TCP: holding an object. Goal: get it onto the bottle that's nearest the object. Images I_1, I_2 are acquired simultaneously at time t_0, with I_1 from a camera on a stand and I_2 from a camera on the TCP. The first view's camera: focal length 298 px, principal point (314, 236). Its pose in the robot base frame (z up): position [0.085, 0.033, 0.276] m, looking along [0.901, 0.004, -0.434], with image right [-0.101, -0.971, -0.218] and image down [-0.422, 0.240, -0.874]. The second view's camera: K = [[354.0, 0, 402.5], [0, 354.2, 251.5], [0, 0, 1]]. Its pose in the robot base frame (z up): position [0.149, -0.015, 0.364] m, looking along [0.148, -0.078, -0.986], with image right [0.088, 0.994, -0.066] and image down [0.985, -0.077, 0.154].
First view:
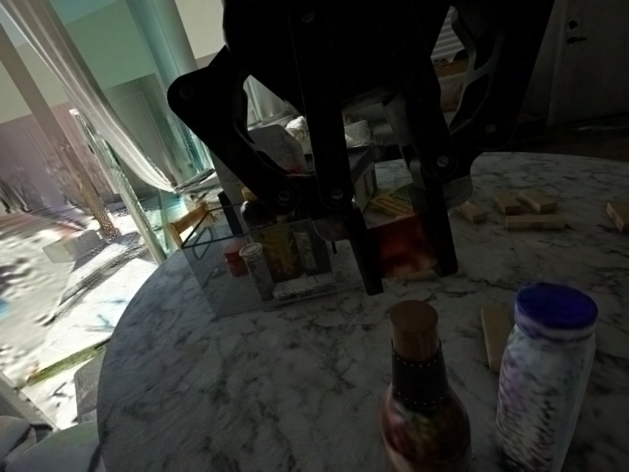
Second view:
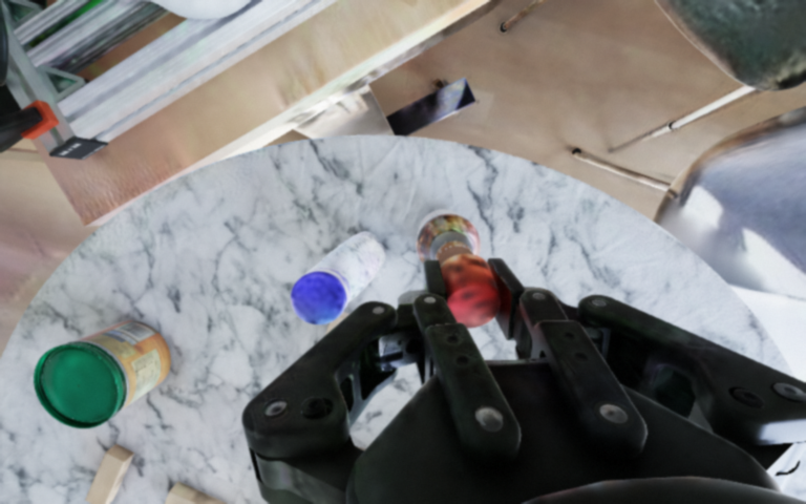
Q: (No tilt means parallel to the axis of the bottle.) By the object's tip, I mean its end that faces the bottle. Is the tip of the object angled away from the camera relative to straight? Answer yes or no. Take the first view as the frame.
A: no

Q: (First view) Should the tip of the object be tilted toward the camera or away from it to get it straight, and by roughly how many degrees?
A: Away from the camera, 23°

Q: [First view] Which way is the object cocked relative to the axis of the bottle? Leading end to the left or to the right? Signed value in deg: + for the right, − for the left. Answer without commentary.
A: 11

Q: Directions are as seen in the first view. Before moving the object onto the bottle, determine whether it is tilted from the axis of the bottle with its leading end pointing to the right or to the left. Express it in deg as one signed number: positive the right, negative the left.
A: 11
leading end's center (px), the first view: (406, 268)
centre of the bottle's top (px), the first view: (412, 314)
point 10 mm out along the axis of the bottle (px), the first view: (411, 297)
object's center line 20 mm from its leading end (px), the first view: (392, 222)
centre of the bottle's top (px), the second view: (456, 265)
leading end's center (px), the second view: (462, 276)
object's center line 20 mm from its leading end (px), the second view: (471, 305)
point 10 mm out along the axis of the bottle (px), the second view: (458, 269)
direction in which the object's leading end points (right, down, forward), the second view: [-0.04, -0.55, 0.84]
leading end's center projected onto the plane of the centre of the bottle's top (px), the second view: (458, 265)
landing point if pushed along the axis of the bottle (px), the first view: (411, 315)

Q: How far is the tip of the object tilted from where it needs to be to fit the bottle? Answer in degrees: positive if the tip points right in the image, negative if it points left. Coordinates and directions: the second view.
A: -6°

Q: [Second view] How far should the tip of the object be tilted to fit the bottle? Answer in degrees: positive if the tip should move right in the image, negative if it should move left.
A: +6°
